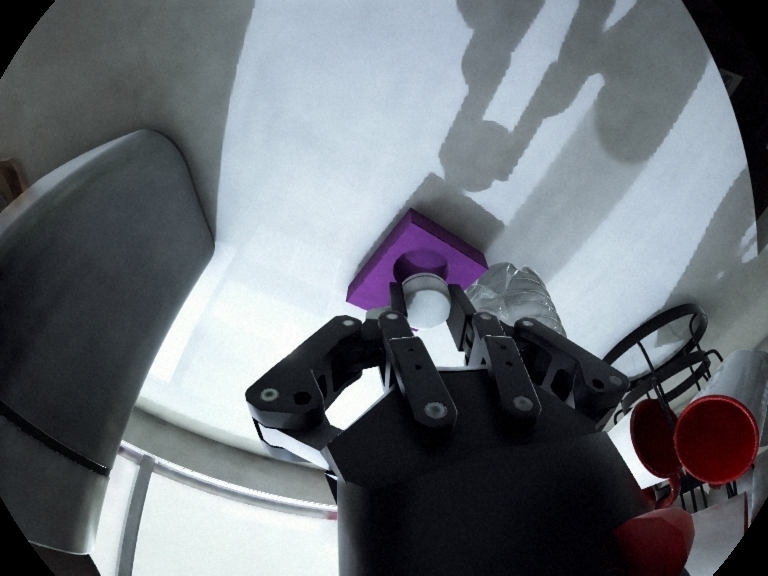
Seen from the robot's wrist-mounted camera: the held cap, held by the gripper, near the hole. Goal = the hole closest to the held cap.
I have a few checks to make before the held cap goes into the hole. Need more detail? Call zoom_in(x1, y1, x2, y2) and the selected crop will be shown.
zoom_in(370, 230, 490, 350)
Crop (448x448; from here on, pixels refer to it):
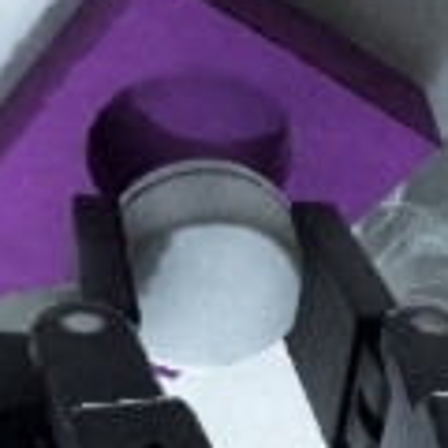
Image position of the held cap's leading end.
[198, 242]
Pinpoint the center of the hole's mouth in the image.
[191, 153]
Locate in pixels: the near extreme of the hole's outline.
[183, 68]
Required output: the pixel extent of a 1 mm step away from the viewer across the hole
4.4
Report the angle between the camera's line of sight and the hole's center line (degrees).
41.3
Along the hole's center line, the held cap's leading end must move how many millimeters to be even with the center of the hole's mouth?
21.8 mm
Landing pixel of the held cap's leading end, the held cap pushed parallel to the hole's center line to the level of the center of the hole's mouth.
[190, 151]
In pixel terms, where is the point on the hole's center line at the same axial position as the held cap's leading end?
[199, 244]
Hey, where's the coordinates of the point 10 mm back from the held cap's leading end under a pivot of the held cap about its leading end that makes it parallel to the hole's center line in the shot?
[202, 290]
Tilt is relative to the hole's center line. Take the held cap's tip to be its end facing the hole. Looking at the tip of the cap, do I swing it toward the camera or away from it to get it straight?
Toward
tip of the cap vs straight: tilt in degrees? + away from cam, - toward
+11.2°
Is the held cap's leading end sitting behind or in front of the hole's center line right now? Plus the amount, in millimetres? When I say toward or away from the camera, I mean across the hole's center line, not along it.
0.5 mm in front
